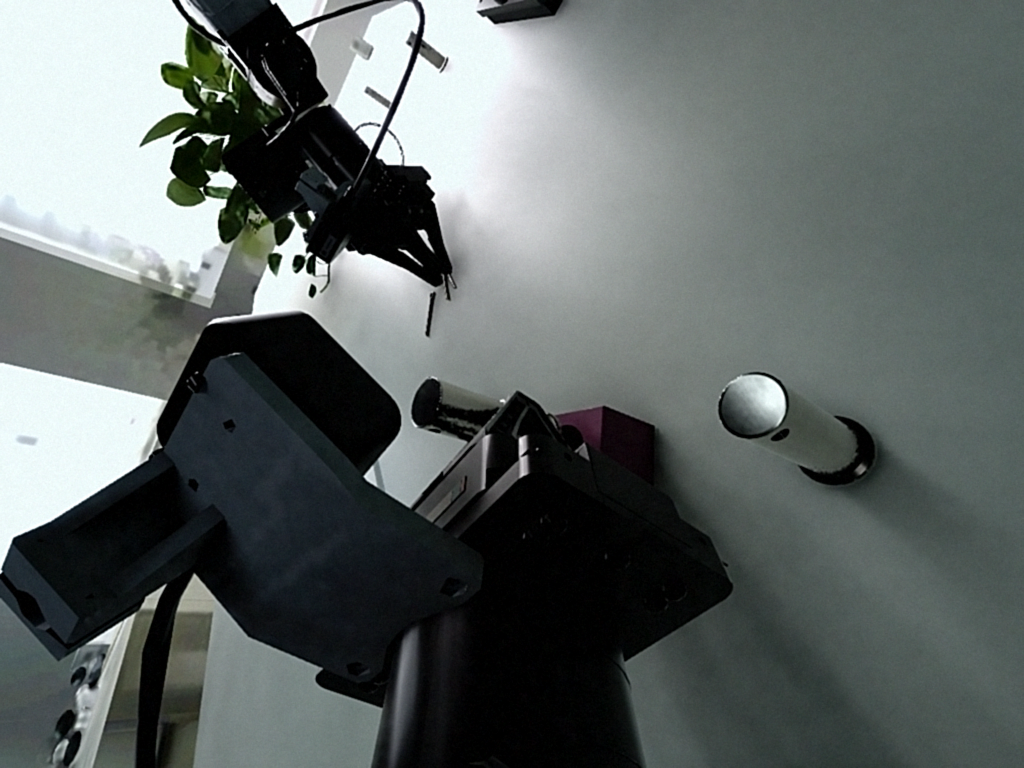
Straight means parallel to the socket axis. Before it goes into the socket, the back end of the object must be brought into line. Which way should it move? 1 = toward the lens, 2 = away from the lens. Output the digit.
2

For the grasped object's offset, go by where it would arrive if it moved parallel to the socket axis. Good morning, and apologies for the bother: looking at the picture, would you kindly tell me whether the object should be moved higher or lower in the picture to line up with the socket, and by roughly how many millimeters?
Lower, by 2.7 mm

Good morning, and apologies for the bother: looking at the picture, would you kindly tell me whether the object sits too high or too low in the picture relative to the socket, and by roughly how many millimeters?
Too high, by 2.7 mm

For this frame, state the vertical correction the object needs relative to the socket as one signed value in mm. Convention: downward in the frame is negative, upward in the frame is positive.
-2.7 mm
